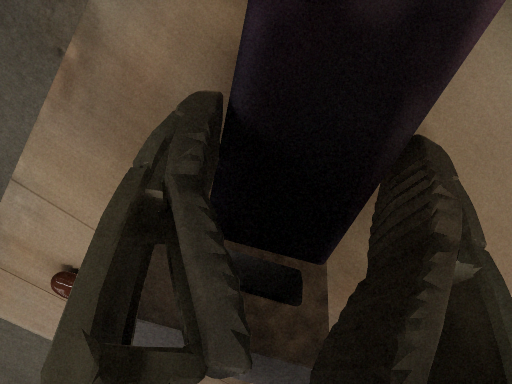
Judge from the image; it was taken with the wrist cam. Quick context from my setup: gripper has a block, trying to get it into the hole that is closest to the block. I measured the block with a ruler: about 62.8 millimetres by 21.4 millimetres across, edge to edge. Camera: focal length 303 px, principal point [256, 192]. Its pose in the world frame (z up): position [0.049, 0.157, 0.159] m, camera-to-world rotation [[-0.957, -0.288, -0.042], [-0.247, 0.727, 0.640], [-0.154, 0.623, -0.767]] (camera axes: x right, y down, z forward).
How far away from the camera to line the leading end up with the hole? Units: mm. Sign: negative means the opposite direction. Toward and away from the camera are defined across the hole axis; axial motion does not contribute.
-14

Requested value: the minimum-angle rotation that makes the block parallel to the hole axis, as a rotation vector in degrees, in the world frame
[1, 0, 0]

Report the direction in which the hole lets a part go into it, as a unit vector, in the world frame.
[0.00, 1.00, 0.00]

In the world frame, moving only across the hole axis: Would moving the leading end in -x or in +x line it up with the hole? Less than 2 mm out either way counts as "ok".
+x

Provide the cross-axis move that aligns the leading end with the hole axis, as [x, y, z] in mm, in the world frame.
[5.7, 0.0, 13.5]

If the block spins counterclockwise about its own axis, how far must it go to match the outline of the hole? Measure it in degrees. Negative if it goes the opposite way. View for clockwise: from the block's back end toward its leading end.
-1

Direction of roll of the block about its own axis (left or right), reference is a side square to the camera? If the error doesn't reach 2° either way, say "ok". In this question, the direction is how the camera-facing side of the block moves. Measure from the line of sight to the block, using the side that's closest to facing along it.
right

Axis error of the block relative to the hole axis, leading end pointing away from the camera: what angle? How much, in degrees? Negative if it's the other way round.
1

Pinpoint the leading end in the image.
[265, 236]

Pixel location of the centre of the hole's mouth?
[243, 271]

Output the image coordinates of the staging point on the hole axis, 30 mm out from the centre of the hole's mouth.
[258, 234]

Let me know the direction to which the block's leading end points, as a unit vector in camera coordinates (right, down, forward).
[-0.24, 0.71, 0.66]

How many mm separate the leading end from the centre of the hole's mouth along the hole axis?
15 mm

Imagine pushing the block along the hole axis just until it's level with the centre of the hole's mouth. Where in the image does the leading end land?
[258, 254]

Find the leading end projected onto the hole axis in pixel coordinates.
[250, 254]
